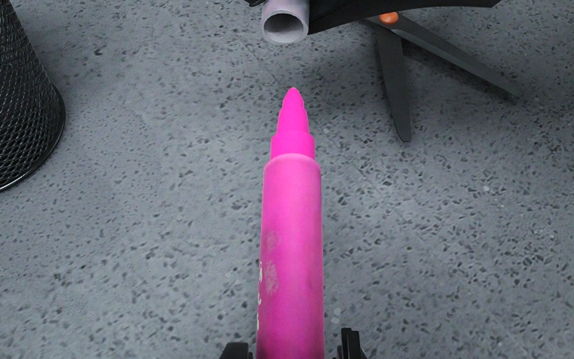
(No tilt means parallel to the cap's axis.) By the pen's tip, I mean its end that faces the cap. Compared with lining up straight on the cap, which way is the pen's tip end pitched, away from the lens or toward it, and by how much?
Toward the lens, 3.3°

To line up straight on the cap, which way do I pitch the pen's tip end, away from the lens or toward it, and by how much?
Away from the lens, 3.3°

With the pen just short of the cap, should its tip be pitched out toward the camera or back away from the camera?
Back away from the camera

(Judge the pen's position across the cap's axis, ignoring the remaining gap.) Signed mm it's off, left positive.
-3.7 mm

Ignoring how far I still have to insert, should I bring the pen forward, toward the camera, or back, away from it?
I should bring it back.
